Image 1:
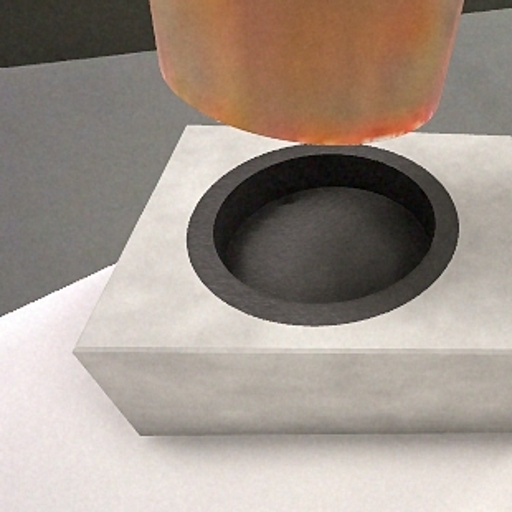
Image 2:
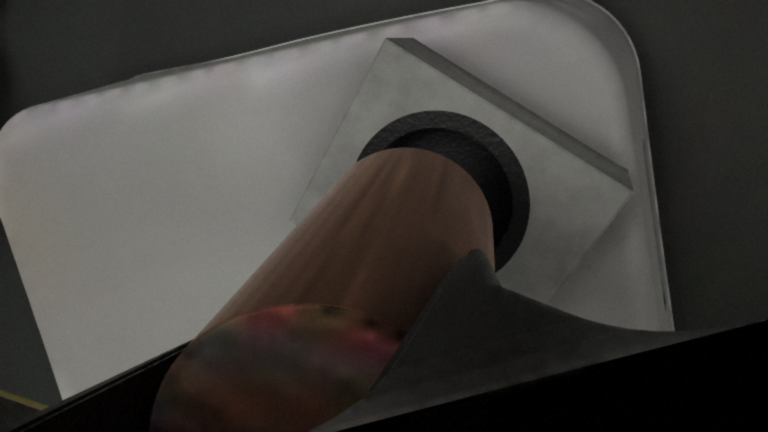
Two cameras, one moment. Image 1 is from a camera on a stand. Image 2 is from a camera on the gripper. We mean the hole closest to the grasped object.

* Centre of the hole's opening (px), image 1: (327, 218)
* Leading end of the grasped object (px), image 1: (308, 72)
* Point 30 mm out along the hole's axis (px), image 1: (313, 85)
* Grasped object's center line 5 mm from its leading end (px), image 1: (310, 42)
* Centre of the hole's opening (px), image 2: (436, 203)
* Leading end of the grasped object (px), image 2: (406, 230)
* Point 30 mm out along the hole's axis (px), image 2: (410, 229)
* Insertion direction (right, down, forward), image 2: [0.29, -0.25, 0.92]
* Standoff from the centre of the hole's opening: 32.2 mm
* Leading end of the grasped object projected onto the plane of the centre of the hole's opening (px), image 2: (434, 201)
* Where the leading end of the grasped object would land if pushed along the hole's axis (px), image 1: (324, 217)
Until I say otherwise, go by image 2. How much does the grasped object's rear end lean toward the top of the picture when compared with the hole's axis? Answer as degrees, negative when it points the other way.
-1
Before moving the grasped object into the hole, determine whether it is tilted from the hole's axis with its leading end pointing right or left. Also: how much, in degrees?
Left, 9°
